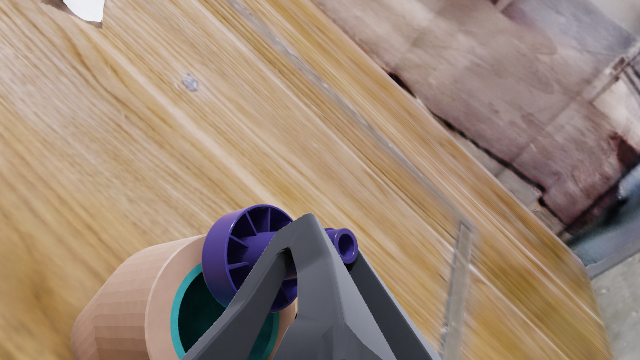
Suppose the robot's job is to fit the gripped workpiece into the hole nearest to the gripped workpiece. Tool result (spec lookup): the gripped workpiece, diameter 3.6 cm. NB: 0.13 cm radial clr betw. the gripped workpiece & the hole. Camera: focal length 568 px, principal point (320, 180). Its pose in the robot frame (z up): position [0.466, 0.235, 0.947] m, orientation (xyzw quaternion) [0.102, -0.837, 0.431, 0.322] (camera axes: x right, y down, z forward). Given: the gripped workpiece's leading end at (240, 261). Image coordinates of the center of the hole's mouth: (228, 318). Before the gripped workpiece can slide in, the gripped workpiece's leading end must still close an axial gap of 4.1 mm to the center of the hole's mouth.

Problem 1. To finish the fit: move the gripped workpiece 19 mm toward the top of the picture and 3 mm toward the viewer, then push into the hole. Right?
Not yet. That move goes the wrong way. Tilt the gripped workpiece's rear end 4 deg toward the viewer, pivoting on its leading end. Move the gripped workpiece 19 mm toward the bottom of the picture and 3 mm toward the viewer. Then guide it straight in.

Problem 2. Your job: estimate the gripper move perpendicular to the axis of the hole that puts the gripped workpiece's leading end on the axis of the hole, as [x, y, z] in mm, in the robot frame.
[-5.2, 15.7, -10.4]

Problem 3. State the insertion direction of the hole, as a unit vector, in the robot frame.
[0.10, -0.53, -0.84]

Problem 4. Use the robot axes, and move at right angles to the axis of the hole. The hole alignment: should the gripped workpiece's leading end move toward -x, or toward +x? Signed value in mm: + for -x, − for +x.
5
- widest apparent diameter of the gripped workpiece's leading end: 99 px
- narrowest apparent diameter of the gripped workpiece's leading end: 77 px
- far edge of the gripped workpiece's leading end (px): (276, 260)
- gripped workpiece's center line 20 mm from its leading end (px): (278, 256)
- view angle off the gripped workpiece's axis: 38 deg
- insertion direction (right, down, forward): [-0.66, 0.19, 0.72]
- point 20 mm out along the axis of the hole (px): (262, 318)
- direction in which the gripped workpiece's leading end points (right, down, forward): [-0.72, 0.19, 0.67]
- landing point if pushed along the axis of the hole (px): (233, 262)
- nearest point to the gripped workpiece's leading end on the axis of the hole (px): (235, 318)
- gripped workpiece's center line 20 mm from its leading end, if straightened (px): (274, 256)
